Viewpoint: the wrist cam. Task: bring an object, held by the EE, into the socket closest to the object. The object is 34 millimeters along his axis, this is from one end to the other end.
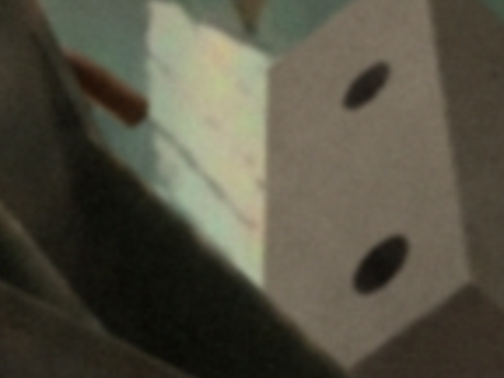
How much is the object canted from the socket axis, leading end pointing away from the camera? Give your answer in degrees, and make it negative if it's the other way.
14
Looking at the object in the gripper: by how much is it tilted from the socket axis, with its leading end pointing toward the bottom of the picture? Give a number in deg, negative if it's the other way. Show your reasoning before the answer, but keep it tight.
Leading end at [138, 112]
10 mm back along its center line: [64, 71]
If it were straight, that would be at [67, 50]
The difference has a component of 17.7 px toward the bottom of the picture
At about 10.06 px/mm, that's 17.7 / 10.06 = 1.8 mm
Its rear end leans asin(1.8 / 10) = 10° that way, so its leading end points toward the top of the picture
Answer: -10
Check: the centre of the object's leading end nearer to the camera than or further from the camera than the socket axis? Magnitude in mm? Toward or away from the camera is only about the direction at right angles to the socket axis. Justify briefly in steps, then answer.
Leading end at [138, 112], socket at [380, 264]
Gap along the axis ≈ 28.3 mm
Pushed straight in, it lands at [331, 283]
Its miss has a component of 26.9 px further from the camera
Scale that way ≈ 4.81 px/mm
Offset = 26.9 / 4.81 = 5.6 mm
Answer: Further, 5.6 mm
